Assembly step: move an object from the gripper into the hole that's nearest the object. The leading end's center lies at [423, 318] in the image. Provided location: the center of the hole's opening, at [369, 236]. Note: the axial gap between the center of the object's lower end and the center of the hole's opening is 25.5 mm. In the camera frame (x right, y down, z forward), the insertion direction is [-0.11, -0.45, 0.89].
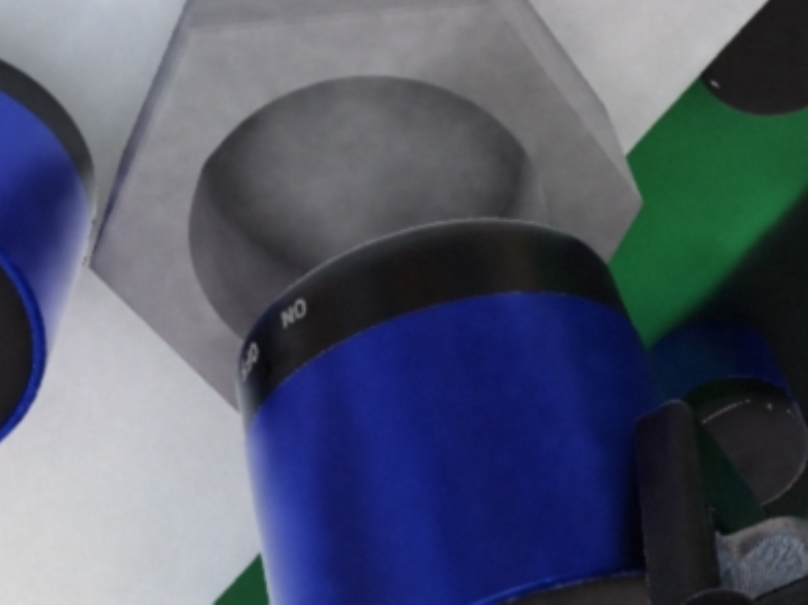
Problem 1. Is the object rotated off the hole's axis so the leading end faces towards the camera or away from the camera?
Towards
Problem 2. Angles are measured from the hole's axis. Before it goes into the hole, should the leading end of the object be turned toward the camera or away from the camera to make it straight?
away
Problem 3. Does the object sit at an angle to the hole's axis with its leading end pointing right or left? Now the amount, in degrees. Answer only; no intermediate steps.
Left, 9.9°
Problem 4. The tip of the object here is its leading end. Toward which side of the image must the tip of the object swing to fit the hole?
Right
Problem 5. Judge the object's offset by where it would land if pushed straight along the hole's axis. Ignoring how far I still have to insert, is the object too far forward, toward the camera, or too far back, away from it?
It's too far forward.
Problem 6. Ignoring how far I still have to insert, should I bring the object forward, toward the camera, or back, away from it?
I should bring it back.
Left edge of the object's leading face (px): [246, 359]
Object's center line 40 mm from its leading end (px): [494, 569]
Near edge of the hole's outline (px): [357, 74]
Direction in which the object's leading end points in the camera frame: [-0.28, -0.75, 0.60]
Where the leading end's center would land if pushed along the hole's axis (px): [414, 230]
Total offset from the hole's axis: 7.6 mm
